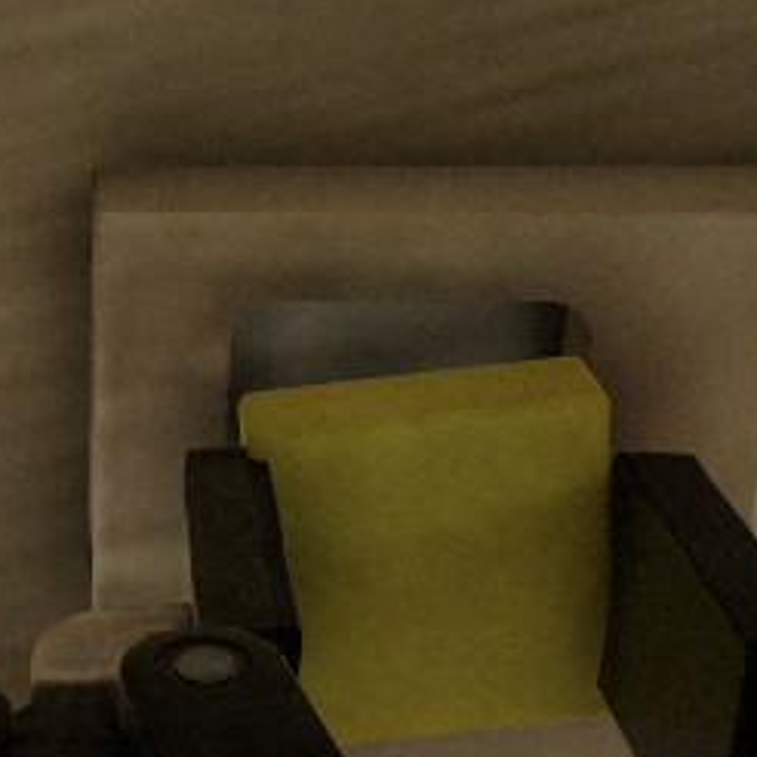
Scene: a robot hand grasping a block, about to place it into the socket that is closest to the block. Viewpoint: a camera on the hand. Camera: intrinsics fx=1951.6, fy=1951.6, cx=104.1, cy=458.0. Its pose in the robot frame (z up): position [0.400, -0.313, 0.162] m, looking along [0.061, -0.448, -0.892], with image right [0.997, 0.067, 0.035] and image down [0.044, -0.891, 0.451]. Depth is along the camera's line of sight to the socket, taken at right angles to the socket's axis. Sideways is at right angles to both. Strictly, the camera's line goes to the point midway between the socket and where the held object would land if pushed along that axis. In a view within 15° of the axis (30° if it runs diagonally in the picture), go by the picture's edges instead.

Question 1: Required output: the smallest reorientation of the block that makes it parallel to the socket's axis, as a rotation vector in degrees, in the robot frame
[4, 1, 0]

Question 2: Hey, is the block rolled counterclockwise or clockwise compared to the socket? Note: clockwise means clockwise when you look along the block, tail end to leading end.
counterclockwise

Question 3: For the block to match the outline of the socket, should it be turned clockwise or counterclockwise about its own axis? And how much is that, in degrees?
7° clockwise

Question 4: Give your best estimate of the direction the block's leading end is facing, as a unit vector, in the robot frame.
[0.02, -0.07, -1.00]

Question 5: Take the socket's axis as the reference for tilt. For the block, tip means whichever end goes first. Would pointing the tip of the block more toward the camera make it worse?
No

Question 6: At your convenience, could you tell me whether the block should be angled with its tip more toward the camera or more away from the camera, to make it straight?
Toward

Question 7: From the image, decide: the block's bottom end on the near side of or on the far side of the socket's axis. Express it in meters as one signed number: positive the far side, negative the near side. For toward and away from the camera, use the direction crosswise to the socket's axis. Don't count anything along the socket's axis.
0.000

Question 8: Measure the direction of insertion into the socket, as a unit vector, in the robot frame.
[0.00, 0.00, -1.00]

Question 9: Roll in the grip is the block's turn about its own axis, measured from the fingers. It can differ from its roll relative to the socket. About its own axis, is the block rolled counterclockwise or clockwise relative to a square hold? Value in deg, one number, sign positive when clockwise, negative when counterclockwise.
-7
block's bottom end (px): (417, 529)
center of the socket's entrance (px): (399, 478)
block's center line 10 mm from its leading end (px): (436, 578)
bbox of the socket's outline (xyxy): [215, 301, 598, 641]
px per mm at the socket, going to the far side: 9.2
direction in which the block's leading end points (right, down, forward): [-0.02, -0.39, 0.92]

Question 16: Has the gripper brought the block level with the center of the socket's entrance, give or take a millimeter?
no
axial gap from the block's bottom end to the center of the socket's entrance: 0.009 m
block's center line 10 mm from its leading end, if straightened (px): (438, 585)
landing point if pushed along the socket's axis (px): (400, 481)
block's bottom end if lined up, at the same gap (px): (416, 526)
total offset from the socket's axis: 0.000 m
